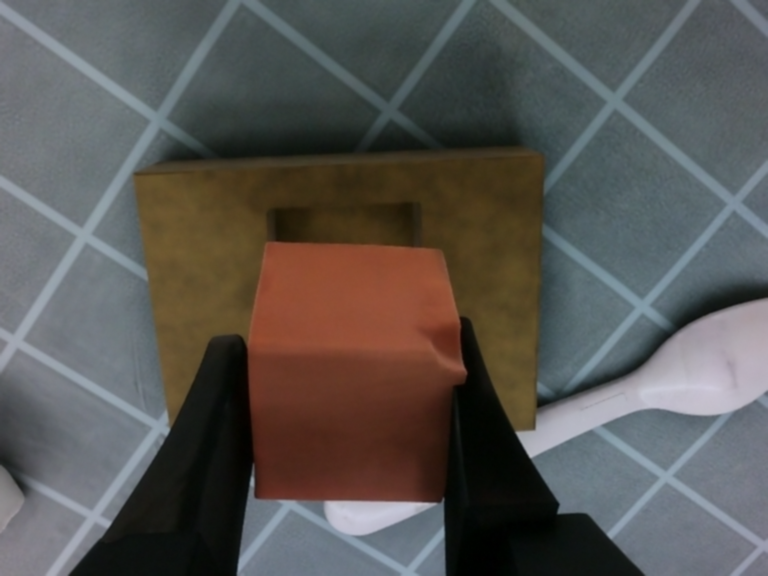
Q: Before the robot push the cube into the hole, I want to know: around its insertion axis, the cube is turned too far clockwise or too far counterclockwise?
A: Too far clockwise
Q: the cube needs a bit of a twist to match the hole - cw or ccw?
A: ccw
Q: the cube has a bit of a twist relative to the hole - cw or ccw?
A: cw
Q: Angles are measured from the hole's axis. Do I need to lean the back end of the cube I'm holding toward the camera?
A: Yes.
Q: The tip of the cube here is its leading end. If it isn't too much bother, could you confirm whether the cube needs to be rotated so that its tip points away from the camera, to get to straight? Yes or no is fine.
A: Yes
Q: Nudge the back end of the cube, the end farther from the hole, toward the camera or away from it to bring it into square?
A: Toward the camera
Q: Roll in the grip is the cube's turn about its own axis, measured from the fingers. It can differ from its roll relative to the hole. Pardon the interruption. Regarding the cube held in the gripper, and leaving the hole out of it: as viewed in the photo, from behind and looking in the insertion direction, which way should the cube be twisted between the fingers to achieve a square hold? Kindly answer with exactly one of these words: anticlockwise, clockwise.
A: anticlockwise
